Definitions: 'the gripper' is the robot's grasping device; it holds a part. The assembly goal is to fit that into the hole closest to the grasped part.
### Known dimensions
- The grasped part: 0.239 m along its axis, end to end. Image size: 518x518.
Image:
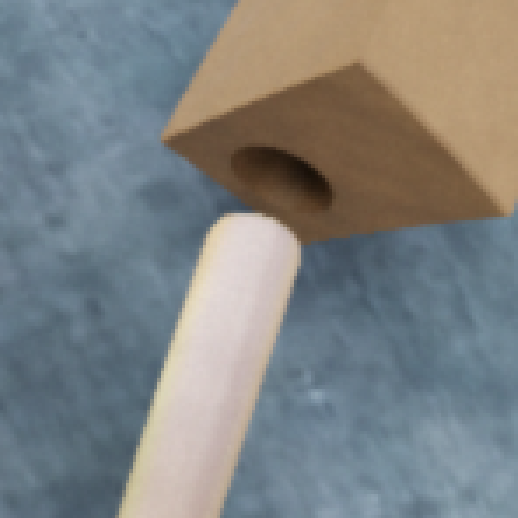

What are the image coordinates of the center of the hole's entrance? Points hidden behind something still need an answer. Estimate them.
[282, 180]
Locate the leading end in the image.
[260, 226]
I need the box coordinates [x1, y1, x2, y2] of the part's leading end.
[221, 206, 300, 245]
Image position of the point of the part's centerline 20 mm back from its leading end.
[229, 332]
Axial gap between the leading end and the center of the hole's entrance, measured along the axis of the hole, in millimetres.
8 mm
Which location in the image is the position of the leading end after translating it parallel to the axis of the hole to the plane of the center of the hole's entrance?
[278, 189]
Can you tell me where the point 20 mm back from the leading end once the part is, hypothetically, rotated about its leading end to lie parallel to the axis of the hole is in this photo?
[214, 323]
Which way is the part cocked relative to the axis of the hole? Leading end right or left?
left
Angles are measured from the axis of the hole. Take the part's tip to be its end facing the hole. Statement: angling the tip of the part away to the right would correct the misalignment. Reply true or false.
true
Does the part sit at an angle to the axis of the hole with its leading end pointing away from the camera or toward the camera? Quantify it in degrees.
3.7° toward
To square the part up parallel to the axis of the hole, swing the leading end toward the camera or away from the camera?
away
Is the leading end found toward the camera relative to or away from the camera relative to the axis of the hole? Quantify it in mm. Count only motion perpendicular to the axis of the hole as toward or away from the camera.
3 mm away
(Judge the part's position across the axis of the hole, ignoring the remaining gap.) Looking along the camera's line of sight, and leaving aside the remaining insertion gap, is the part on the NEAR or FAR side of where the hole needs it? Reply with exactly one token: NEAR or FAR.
FAR
